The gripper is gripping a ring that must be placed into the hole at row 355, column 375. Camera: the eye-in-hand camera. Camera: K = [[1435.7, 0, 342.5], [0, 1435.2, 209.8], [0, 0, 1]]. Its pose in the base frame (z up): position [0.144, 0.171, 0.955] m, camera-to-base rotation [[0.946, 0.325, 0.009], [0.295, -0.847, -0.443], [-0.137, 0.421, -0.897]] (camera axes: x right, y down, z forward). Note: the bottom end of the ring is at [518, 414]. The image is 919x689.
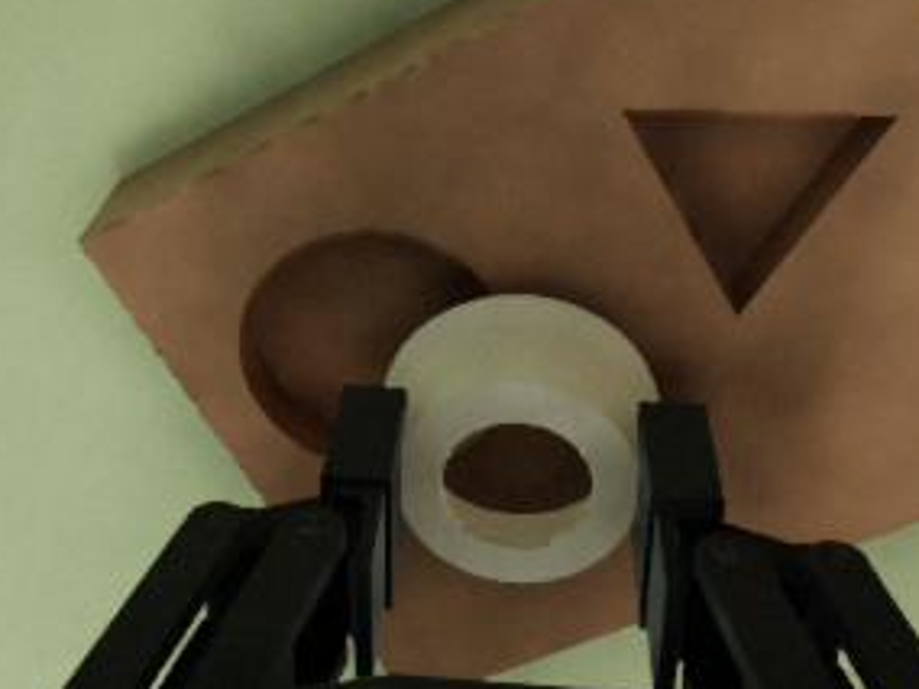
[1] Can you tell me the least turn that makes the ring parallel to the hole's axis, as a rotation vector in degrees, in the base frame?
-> [0, -1, 0]
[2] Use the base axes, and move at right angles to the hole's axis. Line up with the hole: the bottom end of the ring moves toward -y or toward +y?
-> -y
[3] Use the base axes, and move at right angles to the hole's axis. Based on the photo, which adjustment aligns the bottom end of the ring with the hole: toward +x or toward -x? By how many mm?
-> 19.7 mm -x
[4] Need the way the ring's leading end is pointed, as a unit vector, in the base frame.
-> [-0.01, 0.00, -1.00]
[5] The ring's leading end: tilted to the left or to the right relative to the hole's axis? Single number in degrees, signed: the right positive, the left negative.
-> -0.6
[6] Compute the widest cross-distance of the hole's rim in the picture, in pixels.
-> 278
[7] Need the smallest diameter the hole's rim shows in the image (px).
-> 237
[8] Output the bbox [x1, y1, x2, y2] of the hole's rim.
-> [239, 230, 514, 471]
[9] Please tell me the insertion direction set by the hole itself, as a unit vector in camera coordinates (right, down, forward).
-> [0.14, -0.42, 0.90]
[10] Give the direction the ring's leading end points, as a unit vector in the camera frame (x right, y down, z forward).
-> [0.13, -0.43, 0.90]
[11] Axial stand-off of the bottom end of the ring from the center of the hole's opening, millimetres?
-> 6.4 mm
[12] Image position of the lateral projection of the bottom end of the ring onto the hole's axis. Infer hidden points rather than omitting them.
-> [369, 381]
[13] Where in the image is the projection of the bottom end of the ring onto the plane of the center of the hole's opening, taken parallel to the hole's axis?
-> [520, 388]
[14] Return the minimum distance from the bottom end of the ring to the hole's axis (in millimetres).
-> 19.9
